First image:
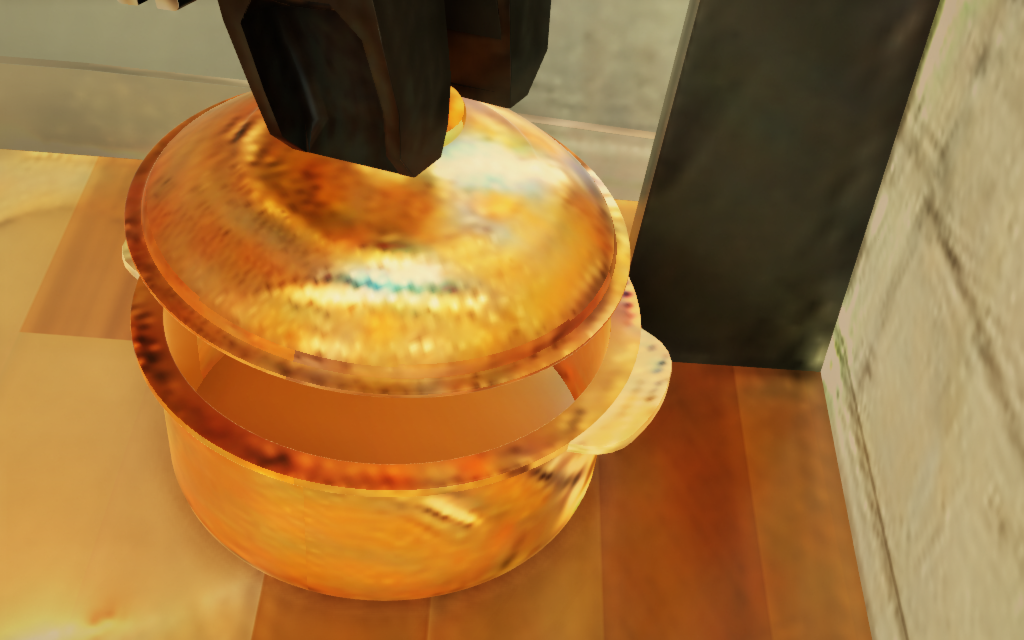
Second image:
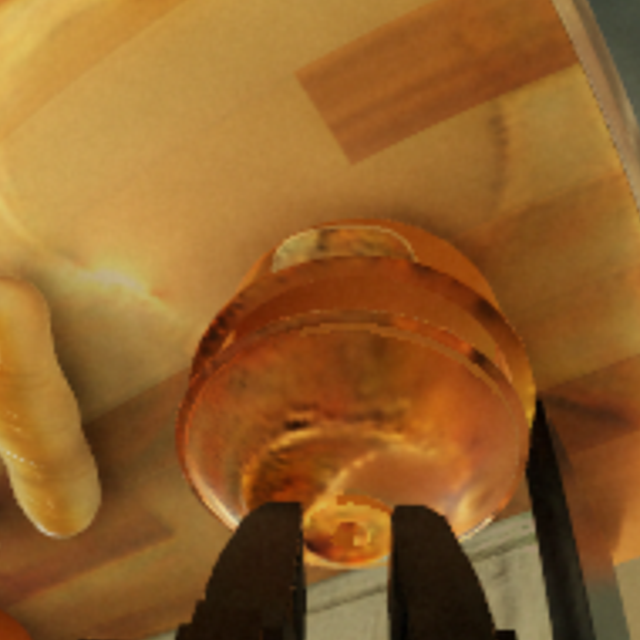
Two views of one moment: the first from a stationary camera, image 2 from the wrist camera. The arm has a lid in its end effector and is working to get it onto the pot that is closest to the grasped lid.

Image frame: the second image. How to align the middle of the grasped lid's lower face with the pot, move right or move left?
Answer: Right
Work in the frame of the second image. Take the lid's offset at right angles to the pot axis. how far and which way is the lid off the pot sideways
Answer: 1.3 mm left
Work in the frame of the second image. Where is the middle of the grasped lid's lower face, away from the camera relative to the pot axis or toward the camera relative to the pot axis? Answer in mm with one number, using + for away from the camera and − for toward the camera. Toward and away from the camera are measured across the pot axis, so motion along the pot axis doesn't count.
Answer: -0.7
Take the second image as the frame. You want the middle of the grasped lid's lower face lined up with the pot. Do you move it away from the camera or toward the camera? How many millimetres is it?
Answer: Away, 0.7 mm
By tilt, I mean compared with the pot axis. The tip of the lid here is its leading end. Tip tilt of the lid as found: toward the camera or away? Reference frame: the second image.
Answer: As found, the tip is tilted 4° toward the camera.
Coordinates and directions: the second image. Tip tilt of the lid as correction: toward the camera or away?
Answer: As correction, the tip should be tilted 4° away from the camera.
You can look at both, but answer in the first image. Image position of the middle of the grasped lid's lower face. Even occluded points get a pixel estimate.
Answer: (384, 220)
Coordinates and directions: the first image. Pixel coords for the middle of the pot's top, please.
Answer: (389, 300)
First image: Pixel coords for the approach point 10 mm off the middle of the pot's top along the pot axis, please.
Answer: (391, 255)
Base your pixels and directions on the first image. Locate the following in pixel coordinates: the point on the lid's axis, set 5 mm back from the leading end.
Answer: (386, 196)
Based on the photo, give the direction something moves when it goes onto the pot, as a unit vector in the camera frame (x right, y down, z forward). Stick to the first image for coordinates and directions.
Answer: [-0.08, 0.75, 0.65]
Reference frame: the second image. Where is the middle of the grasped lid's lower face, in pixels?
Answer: (351, 457)
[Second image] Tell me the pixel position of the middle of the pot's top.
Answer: (359, 414)
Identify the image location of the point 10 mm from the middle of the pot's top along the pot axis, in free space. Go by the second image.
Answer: (358, 438)
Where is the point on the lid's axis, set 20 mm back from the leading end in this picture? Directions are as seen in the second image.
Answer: (350, 522)
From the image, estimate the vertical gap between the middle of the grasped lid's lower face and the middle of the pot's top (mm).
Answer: 18.1 mm
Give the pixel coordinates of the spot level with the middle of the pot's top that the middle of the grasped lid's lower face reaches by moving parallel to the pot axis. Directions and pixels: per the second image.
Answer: (354, 411)
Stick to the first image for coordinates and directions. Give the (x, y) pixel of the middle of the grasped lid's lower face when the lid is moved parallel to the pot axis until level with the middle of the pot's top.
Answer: (382, 302)
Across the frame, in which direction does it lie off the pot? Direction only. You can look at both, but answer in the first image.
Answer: left
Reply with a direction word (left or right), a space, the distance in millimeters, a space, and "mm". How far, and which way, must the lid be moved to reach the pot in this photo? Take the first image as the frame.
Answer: right 1.4 mm
